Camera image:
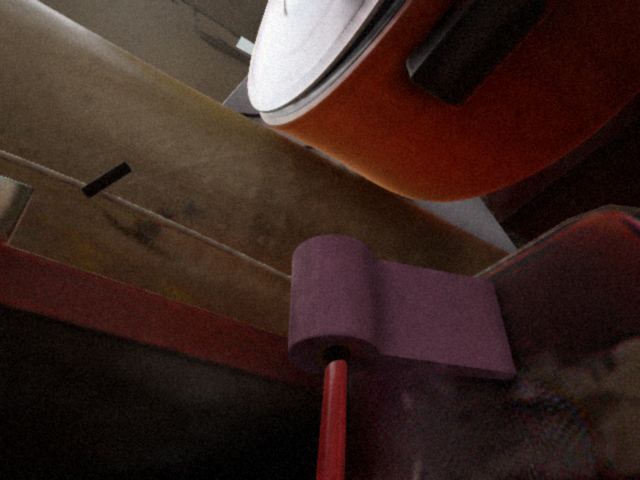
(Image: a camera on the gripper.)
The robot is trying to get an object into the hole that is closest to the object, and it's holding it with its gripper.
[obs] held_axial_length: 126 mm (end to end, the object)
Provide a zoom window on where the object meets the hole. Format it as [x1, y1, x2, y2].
[210, 250, 440, 480]
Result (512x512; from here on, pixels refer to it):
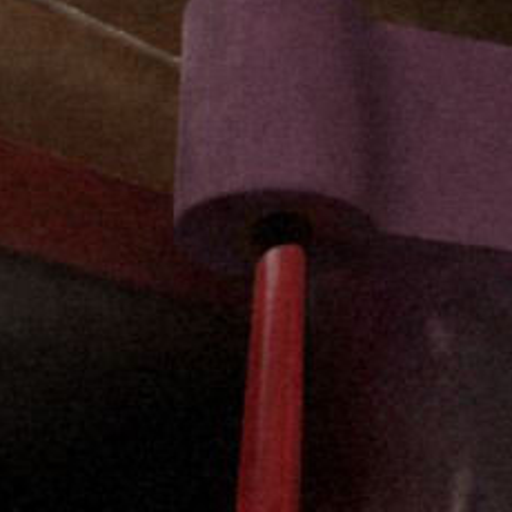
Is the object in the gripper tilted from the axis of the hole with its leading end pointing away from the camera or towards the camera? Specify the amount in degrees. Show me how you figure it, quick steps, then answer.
If it were straight, the object would be seen about 66° from end-on
It's seen about 58° from end-on
Its rear end leans 66 - 58 = 8° towards the camera, so its leading end points away from the camera
So: 8° away
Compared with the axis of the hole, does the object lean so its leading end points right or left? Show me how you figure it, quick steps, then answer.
Leading end at [279, 264]
30 mm back along its center line: [270, 463]
If it were straight, that would be at [282, 475]
The difference has a component of 12.2 px left
At about 7.54 px/mm, that's 12.2 / 7.54 = 1.6 mm
Its rear end leans asin(1.6 / 30) = 3° that way, so its leading end points right
So: right
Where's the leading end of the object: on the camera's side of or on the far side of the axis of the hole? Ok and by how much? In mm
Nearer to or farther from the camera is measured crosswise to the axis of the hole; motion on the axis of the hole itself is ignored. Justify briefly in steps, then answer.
Leading end at [279, 264], hole at [275, 237]
Gap along the axis ≈ 9.5 mm
Pushed straight in, it lands at [278, 207]
Its miss has a component of 30.3 px towards the camera
Scale that way ≈ 2.83 px/mm
Offset = 30.3 / 2.83 = 10.7 mm
So: 10.7 mm to the camera's side
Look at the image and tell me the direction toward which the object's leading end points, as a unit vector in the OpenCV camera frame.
[0.06, -0.68, 0.73]
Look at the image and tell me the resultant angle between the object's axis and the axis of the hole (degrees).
9
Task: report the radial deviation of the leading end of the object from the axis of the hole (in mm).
10.7
